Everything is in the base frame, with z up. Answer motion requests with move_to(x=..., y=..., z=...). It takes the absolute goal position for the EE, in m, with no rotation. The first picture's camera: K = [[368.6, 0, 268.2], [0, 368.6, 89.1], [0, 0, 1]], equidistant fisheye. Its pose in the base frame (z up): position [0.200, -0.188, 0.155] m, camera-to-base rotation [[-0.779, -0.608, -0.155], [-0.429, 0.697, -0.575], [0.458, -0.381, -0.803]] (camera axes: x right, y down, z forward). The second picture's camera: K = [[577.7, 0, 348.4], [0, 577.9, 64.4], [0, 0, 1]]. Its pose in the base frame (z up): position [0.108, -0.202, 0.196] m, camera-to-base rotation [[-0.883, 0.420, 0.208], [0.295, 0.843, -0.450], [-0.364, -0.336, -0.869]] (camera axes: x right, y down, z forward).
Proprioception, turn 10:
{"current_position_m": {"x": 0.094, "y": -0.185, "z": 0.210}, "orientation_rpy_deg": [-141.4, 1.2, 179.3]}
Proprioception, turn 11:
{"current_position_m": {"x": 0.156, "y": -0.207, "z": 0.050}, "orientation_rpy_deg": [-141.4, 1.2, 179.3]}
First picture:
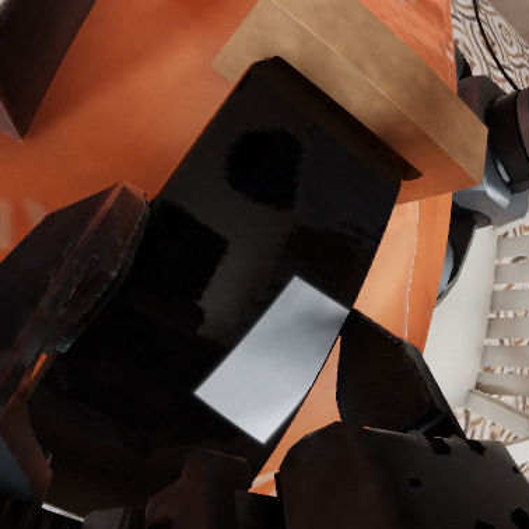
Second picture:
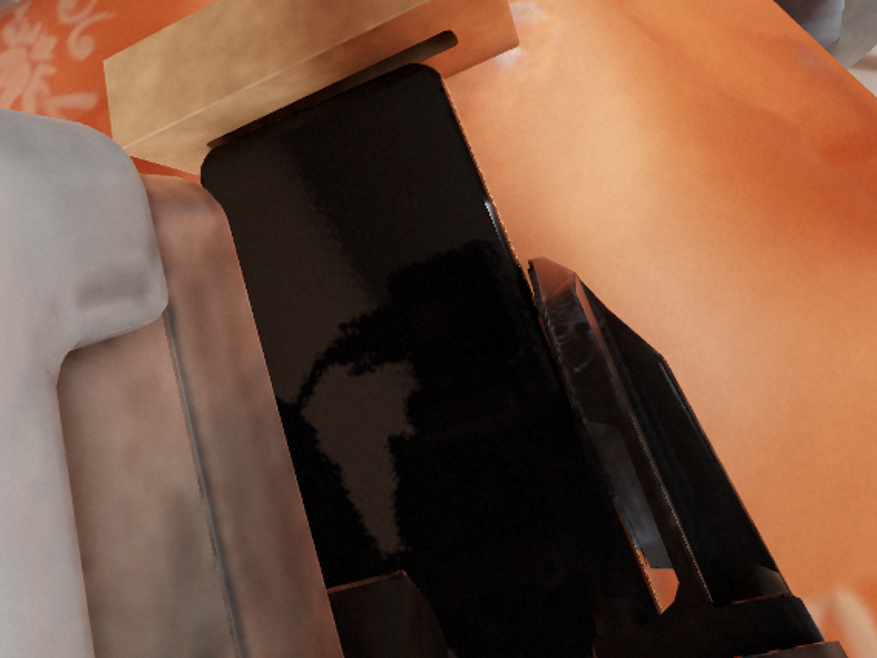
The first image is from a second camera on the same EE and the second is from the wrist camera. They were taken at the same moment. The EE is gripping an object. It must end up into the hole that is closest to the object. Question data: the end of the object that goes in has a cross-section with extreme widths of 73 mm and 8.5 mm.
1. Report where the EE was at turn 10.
{"x": 0.094, "y": -0.185, "z": 0.210}
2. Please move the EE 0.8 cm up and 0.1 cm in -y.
move_to(x=0.156, y=-0.208, z=0.058)
